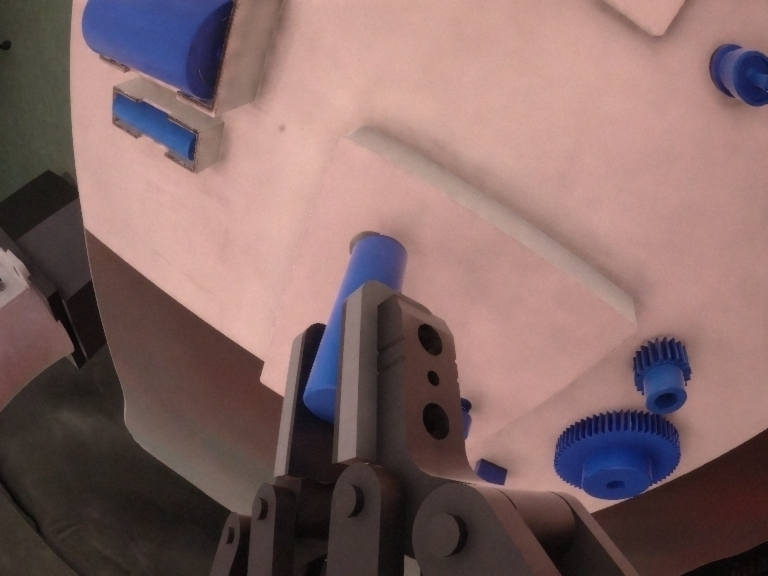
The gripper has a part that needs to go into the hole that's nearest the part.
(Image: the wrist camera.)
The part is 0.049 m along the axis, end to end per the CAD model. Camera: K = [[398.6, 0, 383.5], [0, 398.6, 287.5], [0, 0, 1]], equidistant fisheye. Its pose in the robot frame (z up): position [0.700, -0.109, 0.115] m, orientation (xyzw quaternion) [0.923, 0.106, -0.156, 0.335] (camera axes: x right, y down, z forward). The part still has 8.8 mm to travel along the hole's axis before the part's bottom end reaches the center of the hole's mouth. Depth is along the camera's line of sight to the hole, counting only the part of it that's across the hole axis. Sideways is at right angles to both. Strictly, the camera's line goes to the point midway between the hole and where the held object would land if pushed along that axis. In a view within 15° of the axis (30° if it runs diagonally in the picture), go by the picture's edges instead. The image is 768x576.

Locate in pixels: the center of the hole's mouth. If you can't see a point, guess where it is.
[374, 255]

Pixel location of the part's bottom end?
[380, 256]

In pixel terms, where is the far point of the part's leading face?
[368, 273]

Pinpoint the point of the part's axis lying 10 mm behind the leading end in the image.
[374, 279]

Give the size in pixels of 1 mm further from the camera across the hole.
2.4

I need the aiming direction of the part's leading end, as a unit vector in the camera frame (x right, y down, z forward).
[0.16, -0.68, 0.72]

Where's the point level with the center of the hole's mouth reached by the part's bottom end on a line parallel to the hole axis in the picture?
[391, 240]

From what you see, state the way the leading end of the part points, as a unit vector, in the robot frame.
[-0.21, 0.05, -0.98]

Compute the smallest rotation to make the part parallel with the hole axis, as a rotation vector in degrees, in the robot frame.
[-3, -12, 0]

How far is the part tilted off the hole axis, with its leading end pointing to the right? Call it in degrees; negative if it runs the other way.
-13

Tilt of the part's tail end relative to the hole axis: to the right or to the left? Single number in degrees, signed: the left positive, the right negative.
-13

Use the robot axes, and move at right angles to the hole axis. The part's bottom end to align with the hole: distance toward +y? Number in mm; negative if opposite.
-7.1

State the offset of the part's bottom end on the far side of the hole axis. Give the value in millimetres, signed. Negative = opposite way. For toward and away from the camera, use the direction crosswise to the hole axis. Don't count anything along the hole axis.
-8.5

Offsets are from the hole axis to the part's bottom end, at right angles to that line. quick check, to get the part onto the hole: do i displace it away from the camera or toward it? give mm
away from the camera, 8.5 mm

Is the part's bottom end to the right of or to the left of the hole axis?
right

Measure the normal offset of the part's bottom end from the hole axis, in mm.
8.7
